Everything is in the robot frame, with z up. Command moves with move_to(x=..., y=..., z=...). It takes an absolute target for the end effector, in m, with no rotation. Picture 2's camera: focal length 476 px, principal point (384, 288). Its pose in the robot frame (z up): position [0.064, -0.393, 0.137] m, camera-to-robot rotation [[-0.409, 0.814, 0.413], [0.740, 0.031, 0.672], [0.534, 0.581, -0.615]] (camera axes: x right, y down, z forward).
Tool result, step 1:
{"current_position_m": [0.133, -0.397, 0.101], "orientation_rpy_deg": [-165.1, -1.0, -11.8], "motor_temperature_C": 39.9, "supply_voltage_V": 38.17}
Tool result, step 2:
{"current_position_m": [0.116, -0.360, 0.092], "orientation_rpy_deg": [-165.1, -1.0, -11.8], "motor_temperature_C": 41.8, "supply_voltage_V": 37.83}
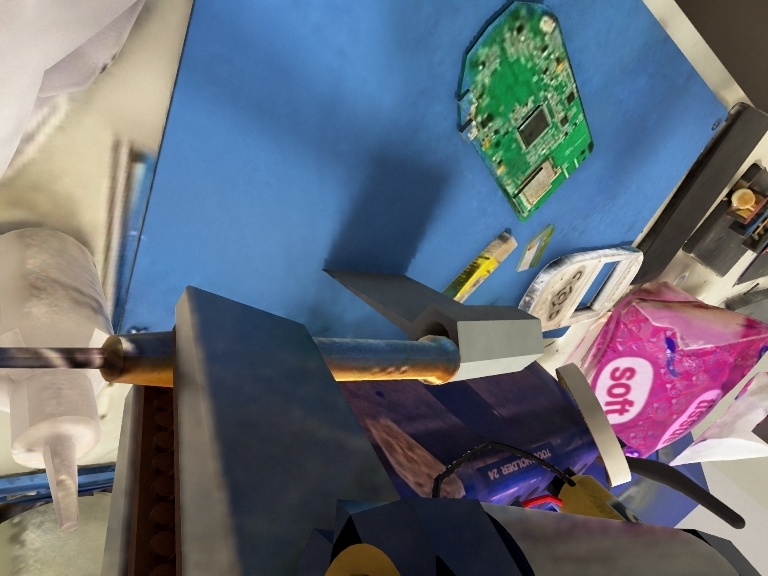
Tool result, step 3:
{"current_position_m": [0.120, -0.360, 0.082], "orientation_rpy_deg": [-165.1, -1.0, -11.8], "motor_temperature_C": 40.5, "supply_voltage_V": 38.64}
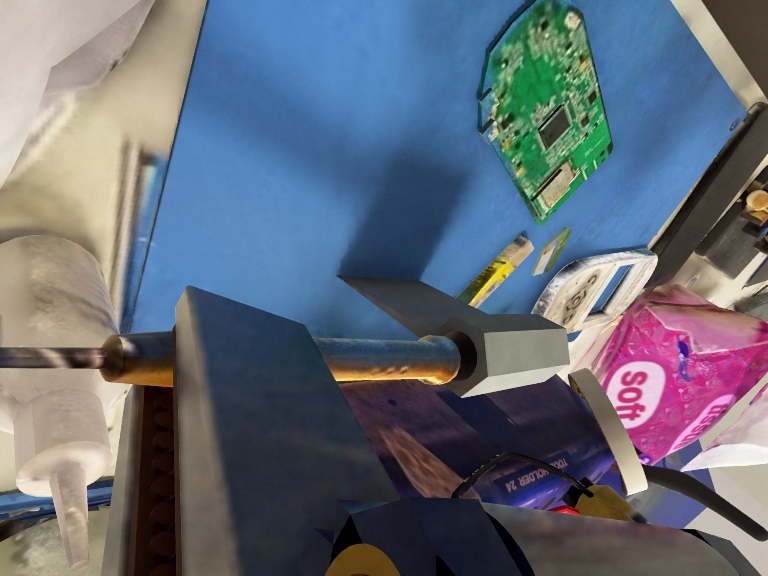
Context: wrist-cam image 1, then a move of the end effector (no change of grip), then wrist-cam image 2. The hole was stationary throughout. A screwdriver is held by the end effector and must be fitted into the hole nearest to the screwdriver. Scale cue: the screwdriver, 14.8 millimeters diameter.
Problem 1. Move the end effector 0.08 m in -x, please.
move_to(x=0.040, y=-0.360, z=0.082)
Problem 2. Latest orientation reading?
[-165.1, -1.0, -11.8]
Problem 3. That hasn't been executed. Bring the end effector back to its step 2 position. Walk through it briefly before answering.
Now at [0.120, -0.360, 0.082]
Move by [-0.004, 0.000, 0.010]
x: 0.120 - 0.004 = 0.116
y: -0.360 + 0.000 = -0.360
z: 0.082 + 0.010 = 0.092
=> move_to(x=0.116, y=-0.360, z=0.092)
